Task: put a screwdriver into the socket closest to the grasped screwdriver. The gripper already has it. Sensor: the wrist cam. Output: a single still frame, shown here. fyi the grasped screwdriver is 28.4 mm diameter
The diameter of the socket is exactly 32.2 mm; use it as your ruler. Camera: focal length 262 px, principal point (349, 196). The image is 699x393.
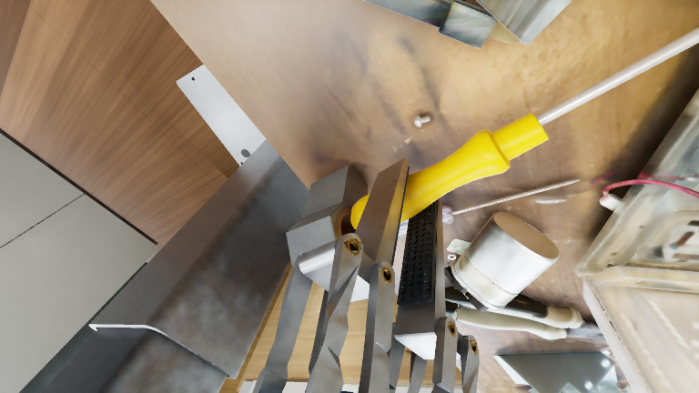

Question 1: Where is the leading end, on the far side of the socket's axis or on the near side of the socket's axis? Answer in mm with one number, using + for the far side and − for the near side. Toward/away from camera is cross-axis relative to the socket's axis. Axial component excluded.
6.2
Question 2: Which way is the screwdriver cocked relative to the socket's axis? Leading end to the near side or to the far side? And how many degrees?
7 deg to the far side
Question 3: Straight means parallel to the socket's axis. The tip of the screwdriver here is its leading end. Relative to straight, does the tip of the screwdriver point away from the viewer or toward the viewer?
away
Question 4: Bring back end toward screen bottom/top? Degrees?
Toward screen bottom, 7°
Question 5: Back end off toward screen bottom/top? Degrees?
Toward screen top, 7°
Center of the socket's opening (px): (355, 234)
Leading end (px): (357, 222)
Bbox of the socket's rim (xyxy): [341, 213, 367, 256]
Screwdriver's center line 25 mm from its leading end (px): (383, 208)
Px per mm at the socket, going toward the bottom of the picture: 1.4
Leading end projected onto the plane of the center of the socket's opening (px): (356, 223)
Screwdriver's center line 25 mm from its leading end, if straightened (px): (386, 212)
